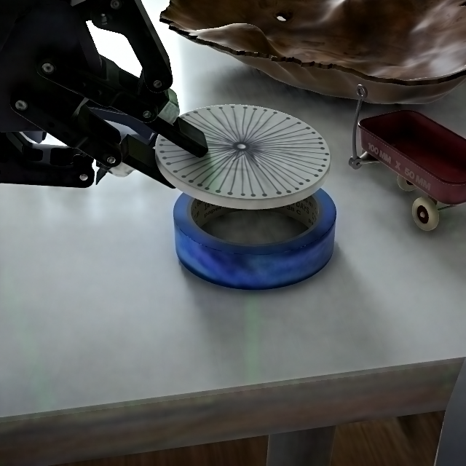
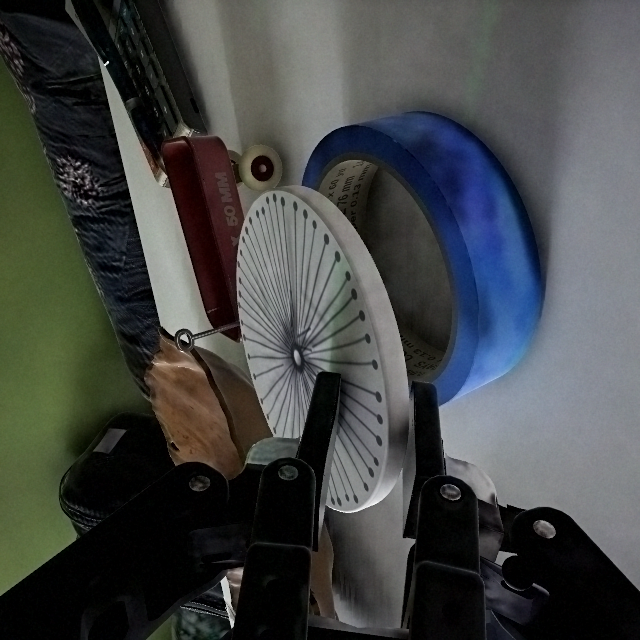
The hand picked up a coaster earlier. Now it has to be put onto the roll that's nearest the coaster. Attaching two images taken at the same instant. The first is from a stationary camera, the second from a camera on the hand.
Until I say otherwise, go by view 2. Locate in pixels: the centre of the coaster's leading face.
(317, 347)

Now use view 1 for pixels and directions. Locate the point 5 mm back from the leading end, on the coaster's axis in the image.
(243, 151)

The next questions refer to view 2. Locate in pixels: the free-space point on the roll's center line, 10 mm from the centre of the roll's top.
(347, 283)

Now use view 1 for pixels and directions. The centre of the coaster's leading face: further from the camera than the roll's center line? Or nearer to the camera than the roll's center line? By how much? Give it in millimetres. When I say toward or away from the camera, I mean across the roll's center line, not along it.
Further, 15 mm

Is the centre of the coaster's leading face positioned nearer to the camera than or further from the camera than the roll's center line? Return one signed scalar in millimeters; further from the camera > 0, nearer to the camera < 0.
15

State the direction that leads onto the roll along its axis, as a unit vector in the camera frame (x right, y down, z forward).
[0.01, 0.83, 0.55]

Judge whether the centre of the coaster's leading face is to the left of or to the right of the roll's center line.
Left

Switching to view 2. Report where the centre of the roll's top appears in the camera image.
(372, 274)

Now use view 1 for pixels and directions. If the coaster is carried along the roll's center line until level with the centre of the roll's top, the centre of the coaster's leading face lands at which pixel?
(242, 195)

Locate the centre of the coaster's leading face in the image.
(242, 158)

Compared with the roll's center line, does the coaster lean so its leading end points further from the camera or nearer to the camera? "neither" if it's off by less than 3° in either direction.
Further

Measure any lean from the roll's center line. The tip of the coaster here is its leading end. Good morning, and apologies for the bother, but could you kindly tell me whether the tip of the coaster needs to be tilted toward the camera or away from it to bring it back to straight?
Toward

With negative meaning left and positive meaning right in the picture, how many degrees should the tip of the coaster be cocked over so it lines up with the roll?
5°

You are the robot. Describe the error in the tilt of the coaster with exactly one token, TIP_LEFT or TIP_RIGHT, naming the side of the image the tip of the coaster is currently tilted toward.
TIP_LEFT

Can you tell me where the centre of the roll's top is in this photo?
(254, 208)

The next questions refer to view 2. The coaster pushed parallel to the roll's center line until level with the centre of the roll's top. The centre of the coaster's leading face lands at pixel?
(379, 321)

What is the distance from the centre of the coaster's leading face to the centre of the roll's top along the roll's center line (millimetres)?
25 mm

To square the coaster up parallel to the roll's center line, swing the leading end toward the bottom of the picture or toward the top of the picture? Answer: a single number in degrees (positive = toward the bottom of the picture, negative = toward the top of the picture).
-7
